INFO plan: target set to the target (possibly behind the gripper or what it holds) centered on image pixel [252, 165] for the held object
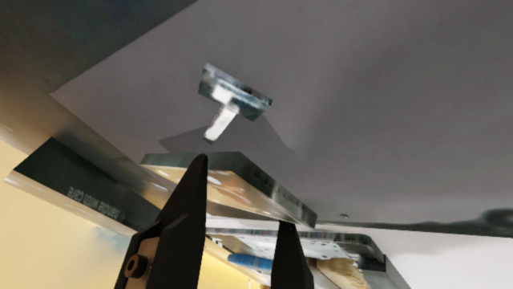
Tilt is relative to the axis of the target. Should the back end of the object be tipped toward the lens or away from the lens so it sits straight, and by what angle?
Toward the lens, 13.2°

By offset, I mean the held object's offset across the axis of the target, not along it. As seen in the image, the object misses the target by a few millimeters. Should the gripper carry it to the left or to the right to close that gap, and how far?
To the right, 13.8 mm
